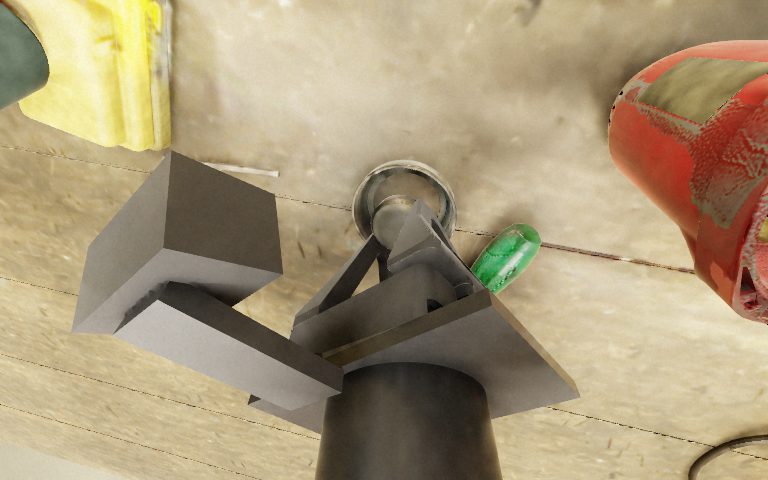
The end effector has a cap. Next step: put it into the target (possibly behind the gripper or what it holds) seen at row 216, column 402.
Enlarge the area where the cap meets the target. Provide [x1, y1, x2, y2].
[300, 90, 510, 300]
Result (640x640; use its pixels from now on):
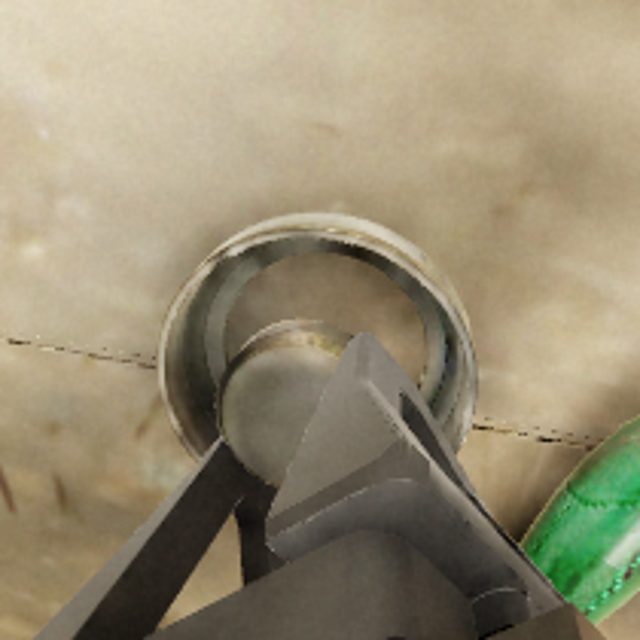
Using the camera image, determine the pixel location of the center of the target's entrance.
(311, 385)
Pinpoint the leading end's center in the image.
(308, 397)
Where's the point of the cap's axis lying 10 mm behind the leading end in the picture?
(296, 417)
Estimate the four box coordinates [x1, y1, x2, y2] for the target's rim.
[165, 238, 467, 512]
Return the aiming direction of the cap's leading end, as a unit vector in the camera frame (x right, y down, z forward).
[0.25, -0.42, 0.87]
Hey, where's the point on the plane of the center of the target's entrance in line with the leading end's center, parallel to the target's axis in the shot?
(310, 391)
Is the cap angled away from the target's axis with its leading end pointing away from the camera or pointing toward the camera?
away
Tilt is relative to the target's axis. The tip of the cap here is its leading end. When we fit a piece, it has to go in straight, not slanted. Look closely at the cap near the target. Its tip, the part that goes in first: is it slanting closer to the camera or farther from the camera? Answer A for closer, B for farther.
B
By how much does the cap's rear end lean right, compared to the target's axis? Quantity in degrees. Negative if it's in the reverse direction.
-5
